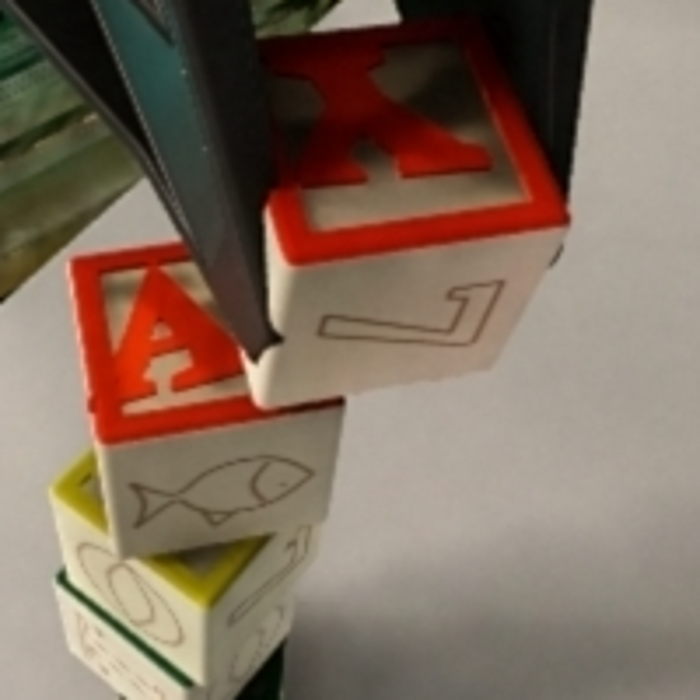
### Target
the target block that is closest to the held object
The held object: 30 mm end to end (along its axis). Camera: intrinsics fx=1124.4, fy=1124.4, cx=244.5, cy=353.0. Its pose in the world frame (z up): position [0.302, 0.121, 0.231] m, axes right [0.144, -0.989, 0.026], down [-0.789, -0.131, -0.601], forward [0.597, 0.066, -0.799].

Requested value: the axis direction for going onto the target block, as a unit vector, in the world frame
[0.00, 0.00, -1.00]

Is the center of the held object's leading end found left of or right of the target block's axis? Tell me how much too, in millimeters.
17.6 mm right

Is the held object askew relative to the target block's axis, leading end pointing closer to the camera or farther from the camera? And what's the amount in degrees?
6° farther

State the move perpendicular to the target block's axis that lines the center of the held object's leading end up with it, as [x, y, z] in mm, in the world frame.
[-6.9, 17.1, 0.0]

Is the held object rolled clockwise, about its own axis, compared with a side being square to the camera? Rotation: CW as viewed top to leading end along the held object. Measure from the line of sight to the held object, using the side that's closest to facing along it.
no

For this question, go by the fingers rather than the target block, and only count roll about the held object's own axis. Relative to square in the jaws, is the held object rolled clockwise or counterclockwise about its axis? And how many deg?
7° clockwise

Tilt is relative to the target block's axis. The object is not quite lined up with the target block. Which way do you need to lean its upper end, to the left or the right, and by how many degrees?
To the left, 4°

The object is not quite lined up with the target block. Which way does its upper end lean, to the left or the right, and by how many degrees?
To the right, 4°

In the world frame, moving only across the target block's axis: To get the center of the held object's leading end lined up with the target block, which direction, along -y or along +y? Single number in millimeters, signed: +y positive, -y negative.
17.1

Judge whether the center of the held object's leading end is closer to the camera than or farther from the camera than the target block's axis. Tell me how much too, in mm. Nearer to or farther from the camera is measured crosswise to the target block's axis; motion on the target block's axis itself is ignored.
5.6 mm farther

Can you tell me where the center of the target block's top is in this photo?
(200, 324)

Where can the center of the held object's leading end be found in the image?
(344, 289)

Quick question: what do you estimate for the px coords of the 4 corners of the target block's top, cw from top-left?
(63, 251), (291, 220), (351, 405), (92, 446)

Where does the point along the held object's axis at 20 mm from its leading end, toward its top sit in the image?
(372, 188)

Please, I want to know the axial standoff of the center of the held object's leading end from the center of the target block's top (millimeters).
2.0

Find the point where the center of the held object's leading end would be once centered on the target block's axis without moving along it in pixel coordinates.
(200, 314)

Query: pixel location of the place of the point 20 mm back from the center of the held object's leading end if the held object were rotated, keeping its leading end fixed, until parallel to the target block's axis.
(361, 173)

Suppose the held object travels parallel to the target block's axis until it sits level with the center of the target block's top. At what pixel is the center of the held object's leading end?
(342, 300)
